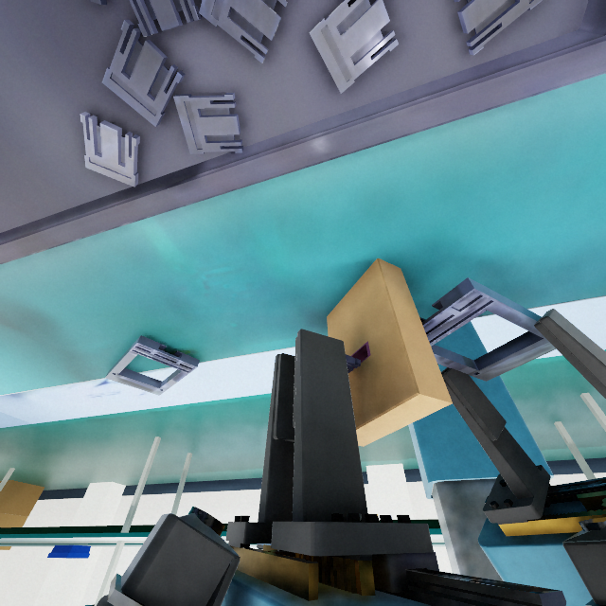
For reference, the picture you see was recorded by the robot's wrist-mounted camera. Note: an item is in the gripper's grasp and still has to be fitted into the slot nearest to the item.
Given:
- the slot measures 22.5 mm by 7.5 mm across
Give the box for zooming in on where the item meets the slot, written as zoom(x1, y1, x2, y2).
zoom(300, 320, 400, 420)
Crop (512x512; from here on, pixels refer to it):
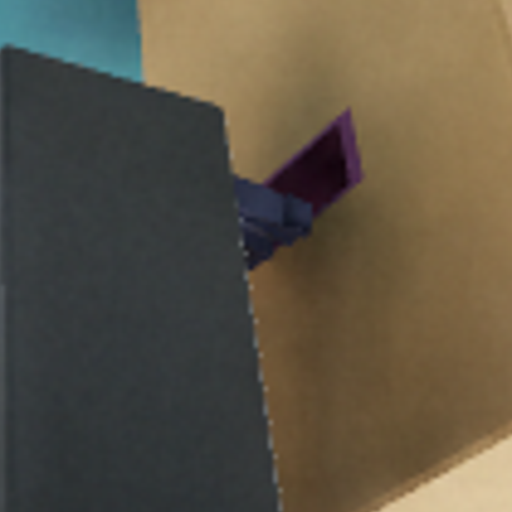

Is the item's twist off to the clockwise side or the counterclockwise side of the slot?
clockwise

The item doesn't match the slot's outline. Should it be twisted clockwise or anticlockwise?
anticlockwise

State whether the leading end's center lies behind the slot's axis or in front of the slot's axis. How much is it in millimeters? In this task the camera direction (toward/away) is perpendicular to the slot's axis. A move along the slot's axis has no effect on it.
2.1 mm in front

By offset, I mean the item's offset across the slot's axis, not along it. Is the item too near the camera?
Yes

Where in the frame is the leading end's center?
(258,251)

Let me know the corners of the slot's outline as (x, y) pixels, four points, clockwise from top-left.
(219,225), (338,122), (349,183), (226,284)

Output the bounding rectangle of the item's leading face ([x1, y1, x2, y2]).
[207, 204, 312, 296]

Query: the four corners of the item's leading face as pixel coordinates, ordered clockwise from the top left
(210,267), (312,204), (311,234), (207,296)

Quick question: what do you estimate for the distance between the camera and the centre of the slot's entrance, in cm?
15.7 cm

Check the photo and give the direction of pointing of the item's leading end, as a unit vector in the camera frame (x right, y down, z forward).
[0.87, 0.42, 0.25]

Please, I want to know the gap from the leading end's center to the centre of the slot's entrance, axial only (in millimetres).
2.5

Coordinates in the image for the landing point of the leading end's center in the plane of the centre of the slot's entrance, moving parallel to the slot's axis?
(278,257)

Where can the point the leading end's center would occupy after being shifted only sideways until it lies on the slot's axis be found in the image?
(260,199)

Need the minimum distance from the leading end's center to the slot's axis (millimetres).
5.7
